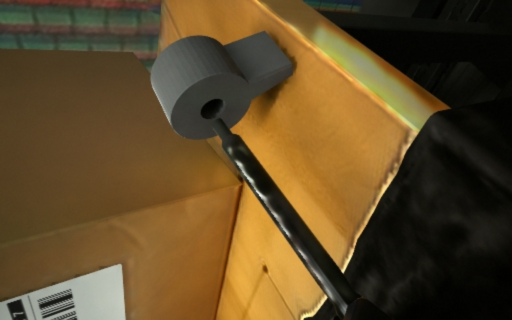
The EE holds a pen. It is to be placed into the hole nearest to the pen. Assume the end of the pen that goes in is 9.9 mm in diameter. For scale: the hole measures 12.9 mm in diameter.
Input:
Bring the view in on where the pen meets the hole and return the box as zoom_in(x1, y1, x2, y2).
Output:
zoom_in(150, 70, 260, 180)
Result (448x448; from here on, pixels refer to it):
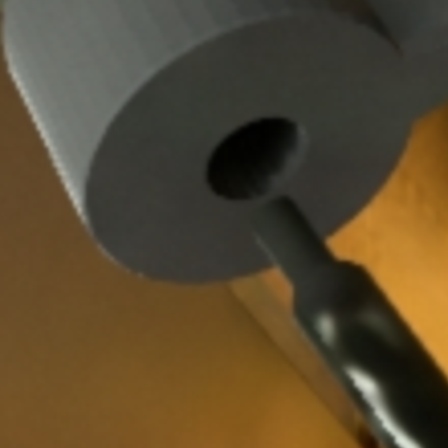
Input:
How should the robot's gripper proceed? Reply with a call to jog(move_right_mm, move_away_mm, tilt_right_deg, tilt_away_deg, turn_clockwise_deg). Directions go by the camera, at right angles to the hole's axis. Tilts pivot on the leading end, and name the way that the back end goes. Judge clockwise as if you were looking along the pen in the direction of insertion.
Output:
jog(1.7, -0.2, -5, -4, 0)
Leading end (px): (272, 215)
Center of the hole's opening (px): (257, 159)
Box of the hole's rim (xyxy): [205, 117, 307, 200]
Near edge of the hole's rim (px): (238, 127)
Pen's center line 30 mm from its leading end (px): (411, 407)
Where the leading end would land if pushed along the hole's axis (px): (245, 168)
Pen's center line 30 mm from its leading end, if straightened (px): (386, 413)
